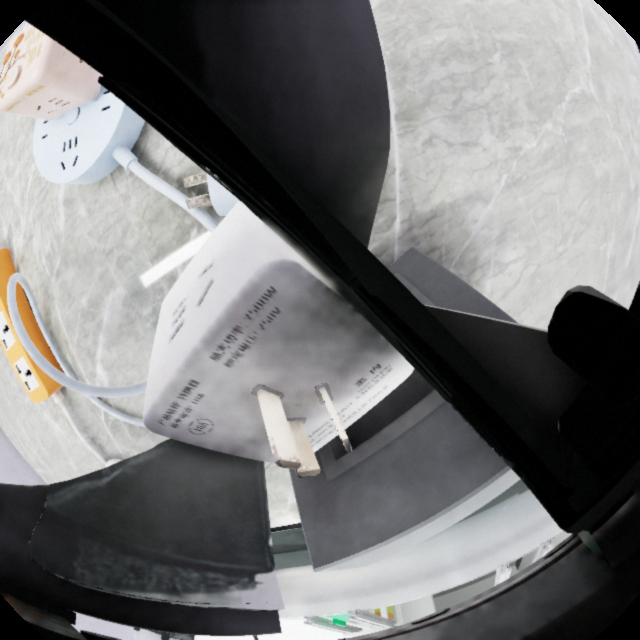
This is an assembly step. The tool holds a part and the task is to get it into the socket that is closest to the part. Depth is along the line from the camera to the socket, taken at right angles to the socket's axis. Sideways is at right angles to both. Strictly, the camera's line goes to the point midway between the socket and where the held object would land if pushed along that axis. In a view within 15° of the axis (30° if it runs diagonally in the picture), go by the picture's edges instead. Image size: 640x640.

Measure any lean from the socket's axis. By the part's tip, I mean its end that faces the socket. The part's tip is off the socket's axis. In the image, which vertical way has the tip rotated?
Up
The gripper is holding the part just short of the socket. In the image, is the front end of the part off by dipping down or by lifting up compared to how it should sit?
up
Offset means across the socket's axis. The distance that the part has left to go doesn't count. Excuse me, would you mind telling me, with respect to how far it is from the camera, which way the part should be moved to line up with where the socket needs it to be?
Nearer the camera
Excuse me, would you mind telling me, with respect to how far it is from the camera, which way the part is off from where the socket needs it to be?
Too far from the camera
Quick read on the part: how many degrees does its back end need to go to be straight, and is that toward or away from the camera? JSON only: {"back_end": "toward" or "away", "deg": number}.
{"back_end": "away", "deg": 5}
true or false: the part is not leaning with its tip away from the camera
false
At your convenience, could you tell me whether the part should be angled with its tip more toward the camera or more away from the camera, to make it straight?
Toward
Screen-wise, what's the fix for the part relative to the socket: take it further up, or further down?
Take it further up on the screen.
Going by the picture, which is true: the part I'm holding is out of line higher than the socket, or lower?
lower
